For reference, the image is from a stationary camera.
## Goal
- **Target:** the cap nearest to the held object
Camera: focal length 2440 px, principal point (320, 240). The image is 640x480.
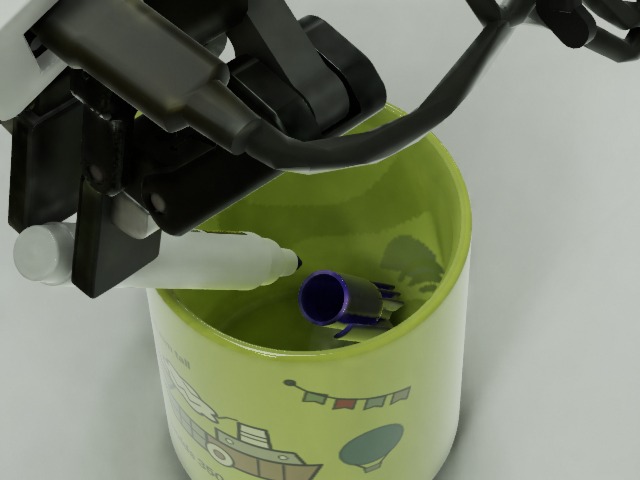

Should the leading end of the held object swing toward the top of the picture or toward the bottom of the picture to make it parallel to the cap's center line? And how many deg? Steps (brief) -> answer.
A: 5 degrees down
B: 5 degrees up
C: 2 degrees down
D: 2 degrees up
Leading end at (299, 263)
50 mm back along its center line: (202, 259)
If it were straight, that would be at (210, 243)
The difference has a component of 17.1 px toward the bottom of the picture
At about 4.0 px/mm, that's 17.1 / 4.0 = 4.3 mm
Its tail end leans asin(4.3 / 50) = 5° that way, so its leading end points toward the top of the picture
Answer: A
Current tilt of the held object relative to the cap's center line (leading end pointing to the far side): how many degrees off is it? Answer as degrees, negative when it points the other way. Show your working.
Leading end at (299, 263)
50 mm back along its center line: (202, 259)
If it were straight, that would be at (210, 243)
The difference has a component of 4.1 px to the far side
At about 3.48 px/mm, that's 4.1 / 3.48 = 1.2 mm
Its tail end leans asin(1.2 / 50) = 1° that way, so its leading end points to the near side
Answer: -1
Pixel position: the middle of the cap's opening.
(322, 297)
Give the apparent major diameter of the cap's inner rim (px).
48 px
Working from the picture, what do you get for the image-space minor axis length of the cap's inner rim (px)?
42 px
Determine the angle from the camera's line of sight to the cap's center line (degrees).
27 degrees
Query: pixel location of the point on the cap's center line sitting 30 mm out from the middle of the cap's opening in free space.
(272, 288)
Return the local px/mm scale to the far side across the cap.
3.3
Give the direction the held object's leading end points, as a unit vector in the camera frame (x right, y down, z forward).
[0.48, 0.03, 0.88]
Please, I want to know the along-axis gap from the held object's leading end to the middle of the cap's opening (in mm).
18.0 mm
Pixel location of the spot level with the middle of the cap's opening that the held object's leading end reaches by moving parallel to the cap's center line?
(329, 269)
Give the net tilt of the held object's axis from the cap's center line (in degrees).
5 degrees
